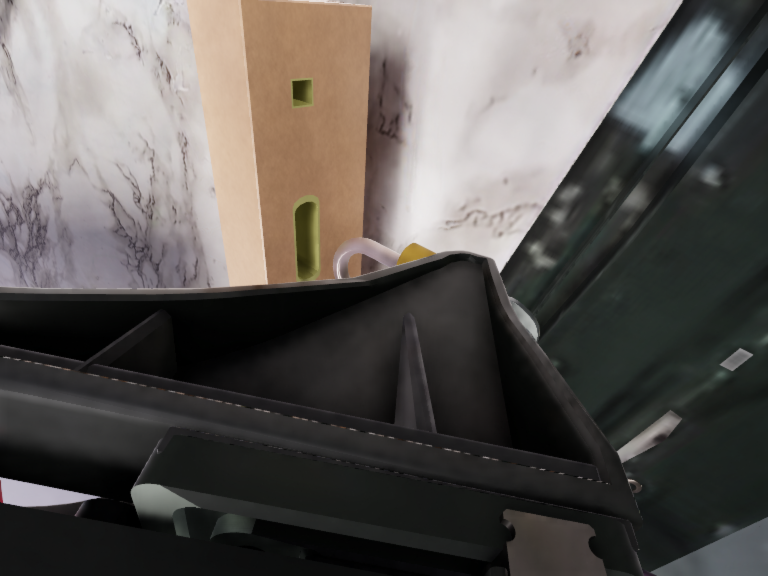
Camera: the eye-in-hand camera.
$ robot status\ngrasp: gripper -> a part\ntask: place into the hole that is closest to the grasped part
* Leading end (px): x=334, y=257
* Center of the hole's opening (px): x=307, y=242
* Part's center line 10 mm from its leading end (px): x=358, y=271
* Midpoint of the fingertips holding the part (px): x=418, y=307
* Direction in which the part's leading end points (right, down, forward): [-0.82, -0.46, 0.33]
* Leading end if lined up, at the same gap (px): x=334, y=258
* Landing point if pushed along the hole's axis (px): x=307, y=241
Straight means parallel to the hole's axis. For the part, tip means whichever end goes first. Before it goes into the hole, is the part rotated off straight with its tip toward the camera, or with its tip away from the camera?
It's rotated with its tip toward the camera.
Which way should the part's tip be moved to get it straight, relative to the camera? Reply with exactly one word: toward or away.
away
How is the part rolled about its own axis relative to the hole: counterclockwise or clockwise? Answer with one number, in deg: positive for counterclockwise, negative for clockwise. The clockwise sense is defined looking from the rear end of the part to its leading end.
-2
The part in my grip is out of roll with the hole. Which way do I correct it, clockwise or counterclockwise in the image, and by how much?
Counterclockwise, by 2°.
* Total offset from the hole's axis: 0.2 mm
